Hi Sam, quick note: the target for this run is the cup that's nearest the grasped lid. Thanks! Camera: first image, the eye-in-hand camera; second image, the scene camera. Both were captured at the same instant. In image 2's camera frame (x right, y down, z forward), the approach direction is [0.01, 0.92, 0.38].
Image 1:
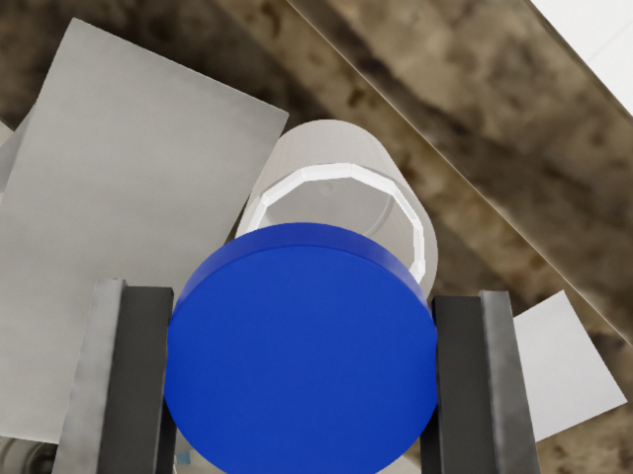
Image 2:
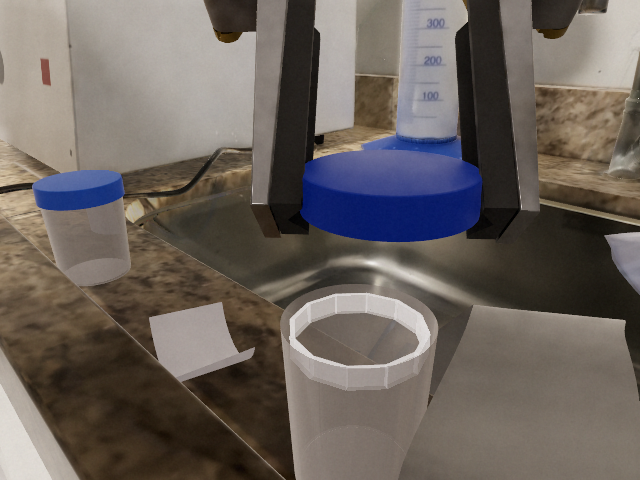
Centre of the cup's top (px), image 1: (335, 258)
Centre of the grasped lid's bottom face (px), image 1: (302, 346)
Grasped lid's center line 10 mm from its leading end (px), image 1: (302, 377)
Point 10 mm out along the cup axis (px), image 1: (337, 277)
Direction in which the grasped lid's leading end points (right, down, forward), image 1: [-0.02, -0.35, 0.94]
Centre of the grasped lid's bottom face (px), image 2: (387, 207)
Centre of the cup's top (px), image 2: (358, 326)
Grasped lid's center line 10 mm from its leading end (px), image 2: (389, 169)
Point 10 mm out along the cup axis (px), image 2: (358, 294)
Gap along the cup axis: 34 mm
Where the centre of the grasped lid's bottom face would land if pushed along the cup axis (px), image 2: (382, 322)
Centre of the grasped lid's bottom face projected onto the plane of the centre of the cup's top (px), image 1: (302, 269)

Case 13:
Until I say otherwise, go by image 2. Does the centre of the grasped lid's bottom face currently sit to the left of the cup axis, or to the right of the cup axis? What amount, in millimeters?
Right, 7 mm

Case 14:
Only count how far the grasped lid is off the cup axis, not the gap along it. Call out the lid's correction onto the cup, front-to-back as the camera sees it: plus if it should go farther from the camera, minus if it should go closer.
-3 mm

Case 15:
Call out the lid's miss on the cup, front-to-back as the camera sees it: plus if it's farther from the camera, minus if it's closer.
+3 mm

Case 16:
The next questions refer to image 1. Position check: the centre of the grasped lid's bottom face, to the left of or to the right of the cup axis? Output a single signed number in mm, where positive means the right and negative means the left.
-7

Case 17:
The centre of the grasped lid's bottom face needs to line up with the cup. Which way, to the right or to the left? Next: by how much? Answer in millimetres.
Right, 7 mm
